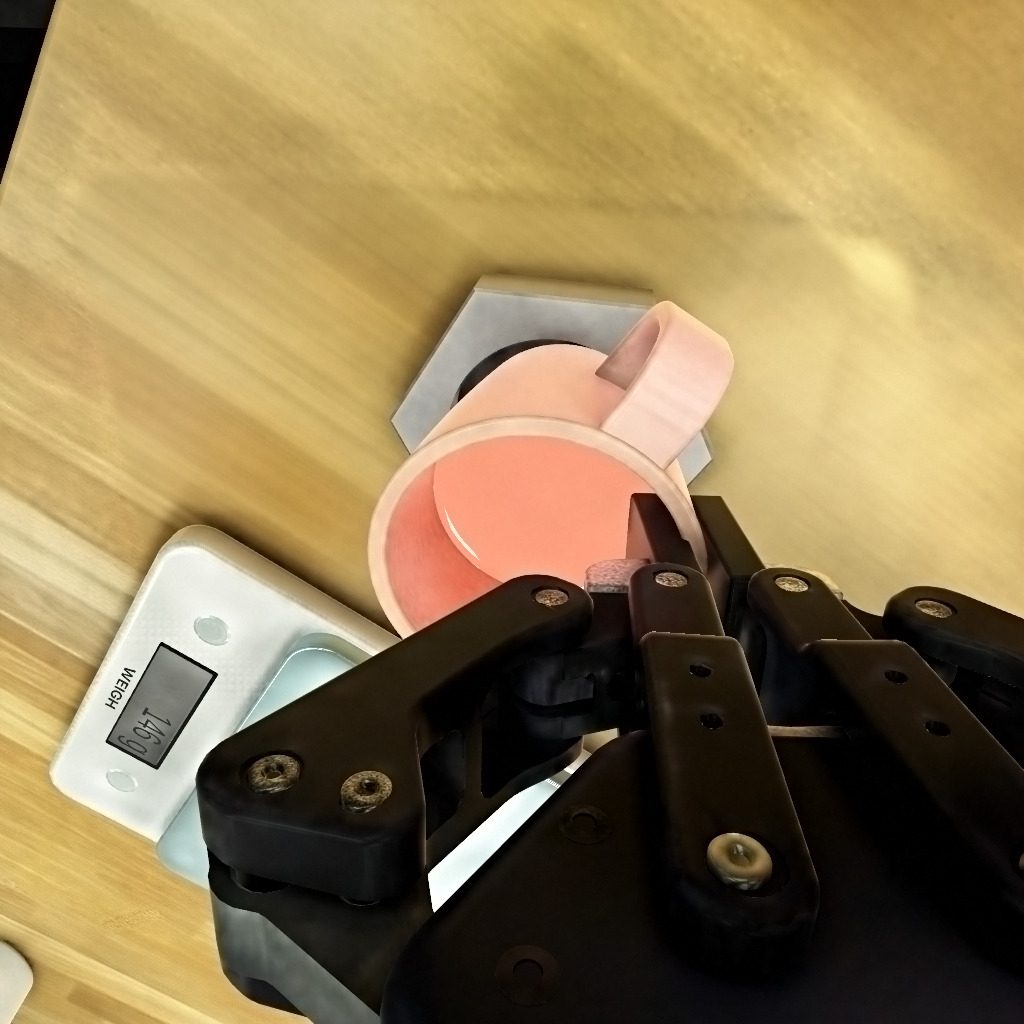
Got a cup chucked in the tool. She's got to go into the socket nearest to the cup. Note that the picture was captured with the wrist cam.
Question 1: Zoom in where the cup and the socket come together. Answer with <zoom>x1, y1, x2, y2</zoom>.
<zoom>220, 170, 670, 620</zoom>
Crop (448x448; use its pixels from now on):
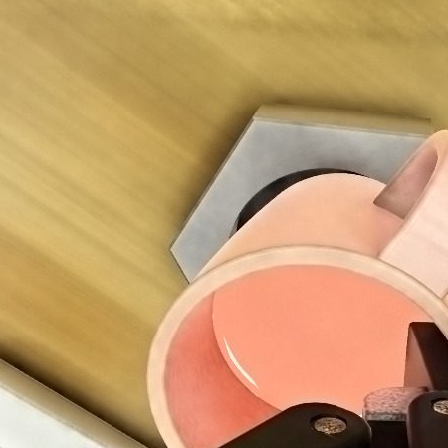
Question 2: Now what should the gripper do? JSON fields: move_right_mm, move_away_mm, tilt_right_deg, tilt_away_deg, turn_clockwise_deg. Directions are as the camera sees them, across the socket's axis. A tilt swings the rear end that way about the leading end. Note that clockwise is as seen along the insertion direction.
{"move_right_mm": -3.2, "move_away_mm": 6.1, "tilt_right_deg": 0, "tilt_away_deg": 0, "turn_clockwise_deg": 0}
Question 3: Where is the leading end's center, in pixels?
(341, 260)
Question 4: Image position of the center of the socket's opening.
(327, 268)
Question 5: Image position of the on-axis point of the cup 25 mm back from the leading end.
(332, 304)
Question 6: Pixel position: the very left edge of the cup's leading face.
(252, 240)
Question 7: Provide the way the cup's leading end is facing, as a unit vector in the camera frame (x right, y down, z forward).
[0.14, -0.49, 0.86]
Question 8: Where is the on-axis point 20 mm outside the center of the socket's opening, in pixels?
(318, 302)
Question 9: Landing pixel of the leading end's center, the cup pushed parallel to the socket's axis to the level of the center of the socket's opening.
(343, 250)
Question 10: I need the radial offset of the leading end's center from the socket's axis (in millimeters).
7
